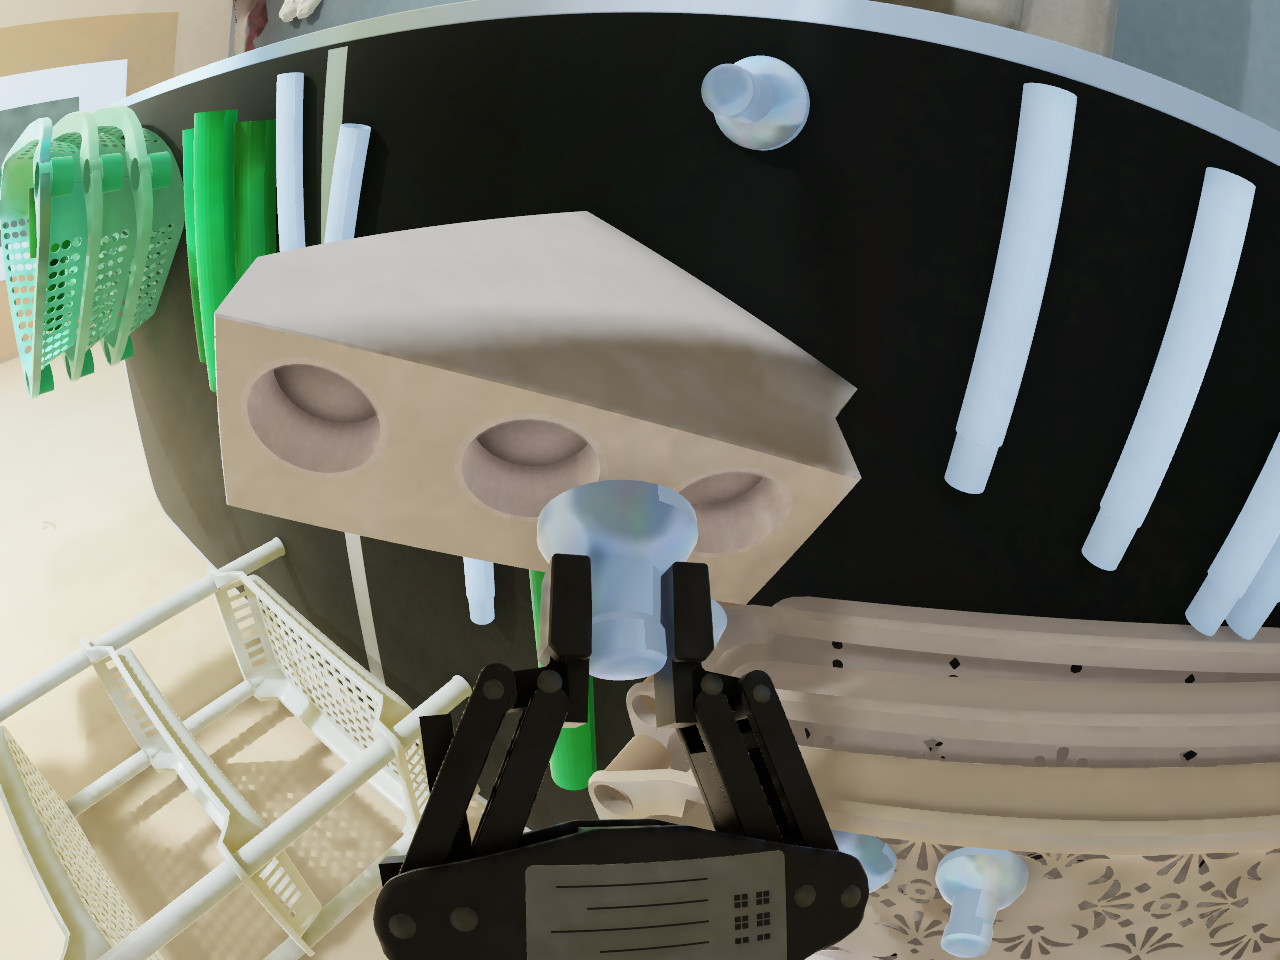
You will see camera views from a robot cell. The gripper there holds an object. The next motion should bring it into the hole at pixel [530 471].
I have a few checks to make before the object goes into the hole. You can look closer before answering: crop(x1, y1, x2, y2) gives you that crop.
crop(430, 390, 920, 880)
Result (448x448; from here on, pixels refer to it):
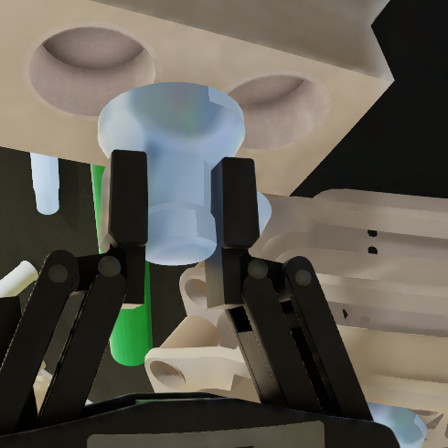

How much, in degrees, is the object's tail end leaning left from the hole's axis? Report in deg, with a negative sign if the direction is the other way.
1

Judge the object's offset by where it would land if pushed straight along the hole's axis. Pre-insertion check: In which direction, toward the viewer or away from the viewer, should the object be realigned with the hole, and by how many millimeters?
Away from the viewer, 9 mm

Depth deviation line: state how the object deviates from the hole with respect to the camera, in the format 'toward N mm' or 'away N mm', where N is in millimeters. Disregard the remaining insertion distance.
toward 9 mm

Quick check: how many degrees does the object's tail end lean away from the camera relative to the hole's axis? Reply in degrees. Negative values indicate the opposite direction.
7

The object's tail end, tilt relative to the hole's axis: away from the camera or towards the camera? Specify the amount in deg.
away, 7 degrees

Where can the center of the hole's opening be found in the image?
(91, 74)

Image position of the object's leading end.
(171, 124)

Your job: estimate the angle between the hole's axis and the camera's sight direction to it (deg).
46 degrees

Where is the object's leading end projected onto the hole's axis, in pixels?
(89, 148)
